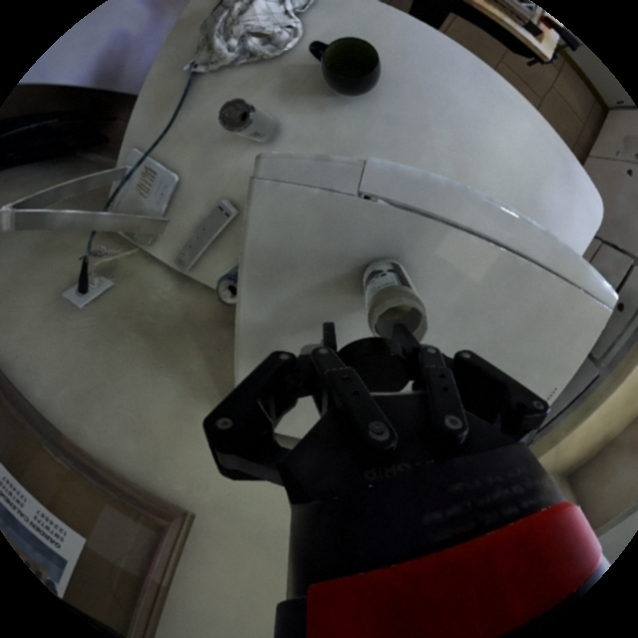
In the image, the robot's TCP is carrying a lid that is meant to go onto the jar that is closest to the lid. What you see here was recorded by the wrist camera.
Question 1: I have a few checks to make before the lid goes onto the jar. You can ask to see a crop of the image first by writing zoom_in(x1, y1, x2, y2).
zoom_in(290, 240, 480, 430)
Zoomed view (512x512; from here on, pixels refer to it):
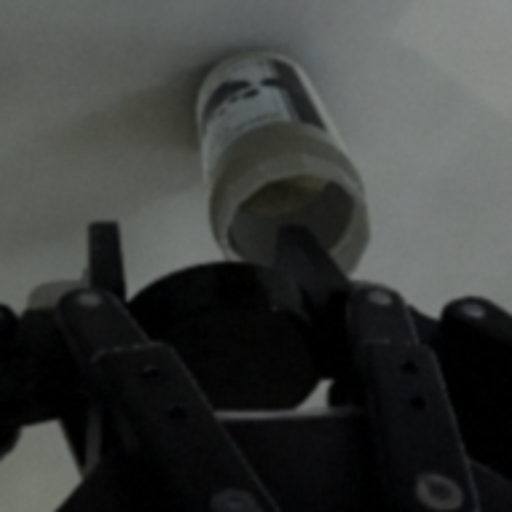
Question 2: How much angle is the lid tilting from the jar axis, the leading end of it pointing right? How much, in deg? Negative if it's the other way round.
-3
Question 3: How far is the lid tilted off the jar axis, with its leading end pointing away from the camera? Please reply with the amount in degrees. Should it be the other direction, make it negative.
-10
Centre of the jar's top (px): (296, 239)
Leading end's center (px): (214, 337)
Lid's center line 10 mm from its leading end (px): (220, 373)
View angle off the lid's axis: 50°
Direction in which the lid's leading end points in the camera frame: [0.01, -0.63, 0.78]
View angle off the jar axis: 34°
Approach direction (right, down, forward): [0.10, -0.51, 0.86]
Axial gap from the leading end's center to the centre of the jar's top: 31.6 mm
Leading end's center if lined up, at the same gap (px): (318, 319)
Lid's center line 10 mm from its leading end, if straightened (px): (216, 369)
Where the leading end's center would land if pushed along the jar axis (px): (207, 254)
